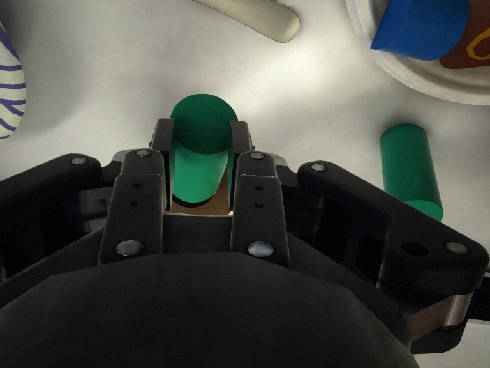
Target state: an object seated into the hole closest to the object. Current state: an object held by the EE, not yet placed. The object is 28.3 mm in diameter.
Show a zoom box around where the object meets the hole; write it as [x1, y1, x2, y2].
[110, 90, 250, 230]
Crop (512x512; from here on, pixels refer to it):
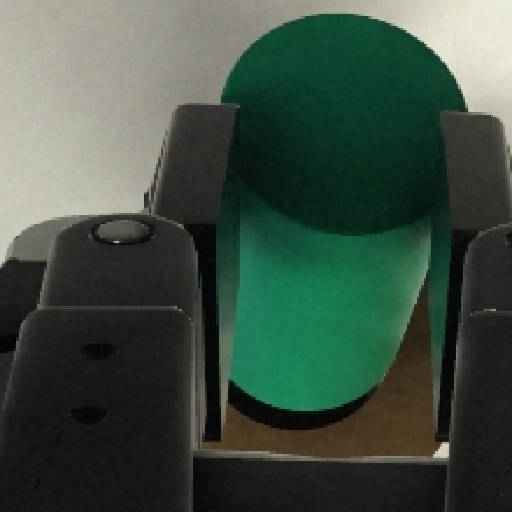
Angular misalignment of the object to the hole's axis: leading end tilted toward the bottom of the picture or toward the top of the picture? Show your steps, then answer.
Leading end at (304, 318)
50 mm back along its center line: (339, 155)
If it were straight, that would be at (332, 244)
The difference has a component of 91.8 px toward the top of the picture
At about 8.5 px/mm, that's 91.8 / 8.5 = 10.8 mm
Its rear end leans asin(10.8 / 50) = 12° that way, so its leading end points toward the bottom of the picture
Answer: down
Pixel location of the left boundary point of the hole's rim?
(198, 329)
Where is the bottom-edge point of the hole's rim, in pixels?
(295, 430)
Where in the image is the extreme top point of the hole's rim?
(299, 236)
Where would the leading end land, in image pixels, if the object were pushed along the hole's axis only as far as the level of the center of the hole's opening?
(299, 330)
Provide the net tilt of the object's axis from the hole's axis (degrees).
13 degrees
